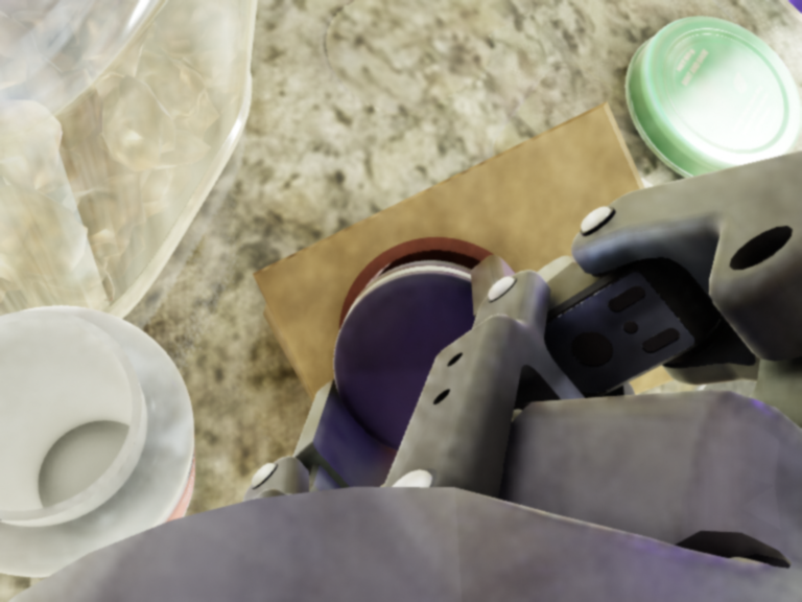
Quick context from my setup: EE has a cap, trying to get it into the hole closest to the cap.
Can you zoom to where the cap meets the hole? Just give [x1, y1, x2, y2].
[300, 140, 630, 470]
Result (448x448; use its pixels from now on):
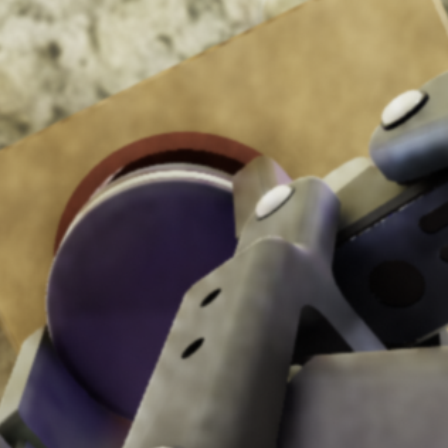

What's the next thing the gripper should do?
Tilt the cap's rear end 8 deg left and 4 deg up in the image, pivoting on its leading end. Then push it straight in.
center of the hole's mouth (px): (187, 270)
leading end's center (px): (178, 281)
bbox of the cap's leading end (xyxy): [57, 163, 300, 393]
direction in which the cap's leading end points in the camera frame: [0.06, -0.26, 0.96]
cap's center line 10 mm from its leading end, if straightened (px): (167, 297)
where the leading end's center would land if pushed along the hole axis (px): (187, 268)
